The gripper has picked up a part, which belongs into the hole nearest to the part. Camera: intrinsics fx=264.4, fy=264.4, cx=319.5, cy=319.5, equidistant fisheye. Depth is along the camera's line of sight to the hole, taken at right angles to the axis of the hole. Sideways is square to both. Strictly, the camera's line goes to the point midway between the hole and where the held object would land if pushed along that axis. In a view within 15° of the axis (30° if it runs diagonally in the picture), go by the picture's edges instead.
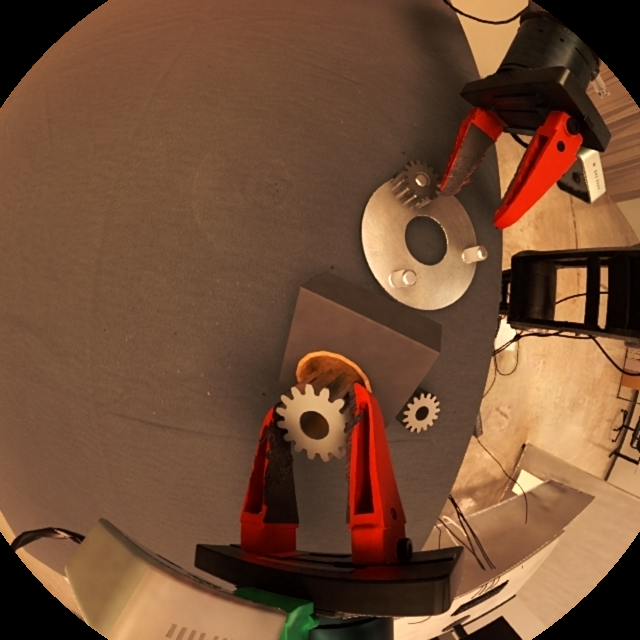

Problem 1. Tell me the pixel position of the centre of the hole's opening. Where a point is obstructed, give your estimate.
(332, 386)
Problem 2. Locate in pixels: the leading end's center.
(333, 404)
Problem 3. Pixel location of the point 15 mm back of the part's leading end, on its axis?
(322, 416)
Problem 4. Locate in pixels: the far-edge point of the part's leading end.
(315, 429)
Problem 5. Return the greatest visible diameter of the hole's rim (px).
72
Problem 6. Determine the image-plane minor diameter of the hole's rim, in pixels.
50
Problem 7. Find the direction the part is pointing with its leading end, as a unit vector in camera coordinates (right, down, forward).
[0.40, -0.10, 0.91]
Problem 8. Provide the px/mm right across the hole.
1.6
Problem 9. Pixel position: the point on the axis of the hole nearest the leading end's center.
(321, 402)
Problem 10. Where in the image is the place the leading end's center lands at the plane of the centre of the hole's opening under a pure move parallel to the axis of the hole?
(343, 387)
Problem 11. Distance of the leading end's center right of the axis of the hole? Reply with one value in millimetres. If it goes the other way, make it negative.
6
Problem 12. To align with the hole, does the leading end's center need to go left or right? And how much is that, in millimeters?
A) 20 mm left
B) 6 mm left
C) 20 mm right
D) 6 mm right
B
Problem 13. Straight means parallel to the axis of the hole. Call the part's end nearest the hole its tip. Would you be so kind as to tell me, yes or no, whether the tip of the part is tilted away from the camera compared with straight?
Yes
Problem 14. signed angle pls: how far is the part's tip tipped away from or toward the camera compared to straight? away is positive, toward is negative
+18.2°
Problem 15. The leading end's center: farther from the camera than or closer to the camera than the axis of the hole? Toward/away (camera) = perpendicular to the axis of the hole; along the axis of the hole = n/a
Closer
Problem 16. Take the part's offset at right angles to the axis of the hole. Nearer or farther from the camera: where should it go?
farther
